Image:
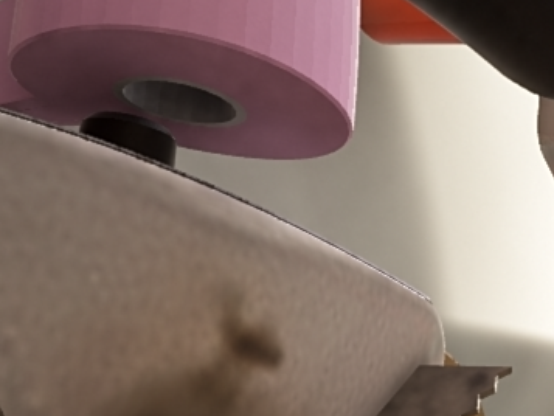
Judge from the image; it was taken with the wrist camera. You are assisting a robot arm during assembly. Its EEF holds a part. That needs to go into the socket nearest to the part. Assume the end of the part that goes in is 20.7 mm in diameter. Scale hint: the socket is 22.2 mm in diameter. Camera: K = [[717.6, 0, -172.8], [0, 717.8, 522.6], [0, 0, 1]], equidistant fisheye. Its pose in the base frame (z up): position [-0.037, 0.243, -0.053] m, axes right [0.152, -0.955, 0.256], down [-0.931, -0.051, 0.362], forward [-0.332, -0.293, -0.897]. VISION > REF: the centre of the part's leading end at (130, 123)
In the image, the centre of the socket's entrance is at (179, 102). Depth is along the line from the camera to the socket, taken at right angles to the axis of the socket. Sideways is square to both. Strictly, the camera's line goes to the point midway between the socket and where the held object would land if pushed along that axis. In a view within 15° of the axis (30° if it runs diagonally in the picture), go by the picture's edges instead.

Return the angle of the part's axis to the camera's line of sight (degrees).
77
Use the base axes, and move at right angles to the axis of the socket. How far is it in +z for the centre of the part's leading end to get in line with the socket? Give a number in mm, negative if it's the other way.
+11.8
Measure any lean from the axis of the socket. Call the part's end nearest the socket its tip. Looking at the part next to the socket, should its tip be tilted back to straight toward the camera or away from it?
Its tip should be tilted back away from the camera.
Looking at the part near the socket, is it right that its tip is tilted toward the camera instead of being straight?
Yes
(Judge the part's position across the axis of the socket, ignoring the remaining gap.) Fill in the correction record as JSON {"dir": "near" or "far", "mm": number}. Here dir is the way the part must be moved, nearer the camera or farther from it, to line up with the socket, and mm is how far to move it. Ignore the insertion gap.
{"dir": "near", "mm": 7.9}
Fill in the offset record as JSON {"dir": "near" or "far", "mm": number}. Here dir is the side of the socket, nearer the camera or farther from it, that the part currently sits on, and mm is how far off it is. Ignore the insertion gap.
{"dir": "far", "mm": 7.9}
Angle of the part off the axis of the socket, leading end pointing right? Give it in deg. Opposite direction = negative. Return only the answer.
+1
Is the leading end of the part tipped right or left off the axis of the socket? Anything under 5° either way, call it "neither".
neither
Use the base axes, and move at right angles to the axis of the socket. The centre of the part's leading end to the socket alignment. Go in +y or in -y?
-y
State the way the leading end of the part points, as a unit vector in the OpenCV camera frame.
[0.15, -0.91, -0.39]
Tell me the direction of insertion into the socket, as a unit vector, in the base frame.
[1.00, 0.00, 0.00]
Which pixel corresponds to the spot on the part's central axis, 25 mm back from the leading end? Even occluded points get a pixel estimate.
(109, 239)
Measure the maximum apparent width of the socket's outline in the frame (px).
116
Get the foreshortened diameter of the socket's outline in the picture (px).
35
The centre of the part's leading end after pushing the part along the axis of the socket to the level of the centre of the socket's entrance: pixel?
(132, 105)
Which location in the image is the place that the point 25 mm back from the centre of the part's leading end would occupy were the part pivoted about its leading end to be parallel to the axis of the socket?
(112, 239)
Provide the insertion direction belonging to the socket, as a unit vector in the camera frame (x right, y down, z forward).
[0.15, -0.93, -0.33]
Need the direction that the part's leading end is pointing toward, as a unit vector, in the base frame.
[1.00, 0.02, 0.06]
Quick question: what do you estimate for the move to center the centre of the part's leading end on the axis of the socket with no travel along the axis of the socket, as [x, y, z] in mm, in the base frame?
[0.0, -2.3, 11.8]
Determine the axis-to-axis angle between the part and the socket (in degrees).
3
